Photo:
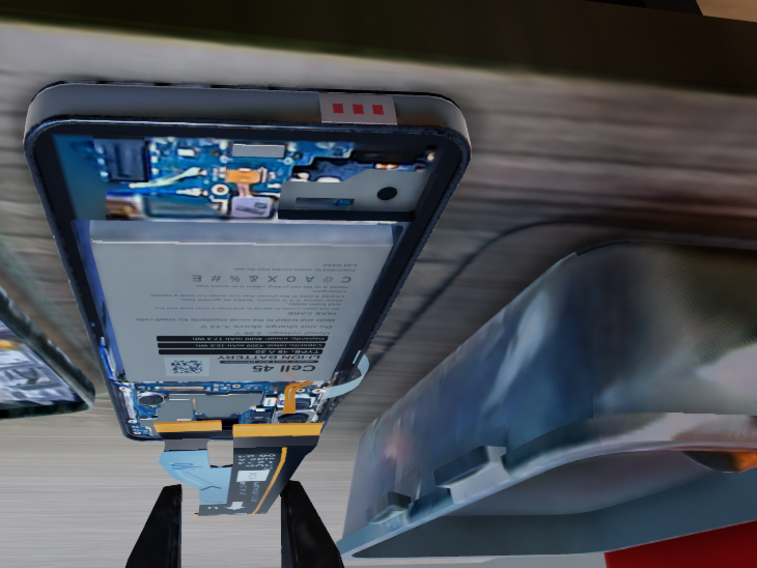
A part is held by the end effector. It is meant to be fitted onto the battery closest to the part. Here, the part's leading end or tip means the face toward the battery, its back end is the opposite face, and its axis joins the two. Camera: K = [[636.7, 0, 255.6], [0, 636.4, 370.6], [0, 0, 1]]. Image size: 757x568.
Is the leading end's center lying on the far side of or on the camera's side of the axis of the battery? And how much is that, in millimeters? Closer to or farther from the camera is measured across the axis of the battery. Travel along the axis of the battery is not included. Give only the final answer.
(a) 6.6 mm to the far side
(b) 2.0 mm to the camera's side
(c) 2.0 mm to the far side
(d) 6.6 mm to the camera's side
d
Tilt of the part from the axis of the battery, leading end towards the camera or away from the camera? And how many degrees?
Towards, 3 deg
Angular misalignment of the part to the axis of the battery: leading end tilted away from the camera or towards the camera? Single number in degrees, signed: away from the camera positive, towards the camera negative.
-3
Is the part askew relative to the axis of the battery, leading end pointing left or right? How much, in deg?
0 deg
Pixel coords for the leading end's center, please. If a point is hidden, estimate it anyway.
(239, 481)
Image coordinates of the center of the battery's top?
(236, 325)
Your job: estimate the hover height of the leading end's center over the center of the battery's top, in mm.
40.1 mm
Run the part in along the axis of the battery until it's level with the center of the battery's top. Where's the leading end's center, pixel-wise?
(234, 312)
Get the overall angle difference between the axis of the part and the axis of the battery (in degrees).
3 deg
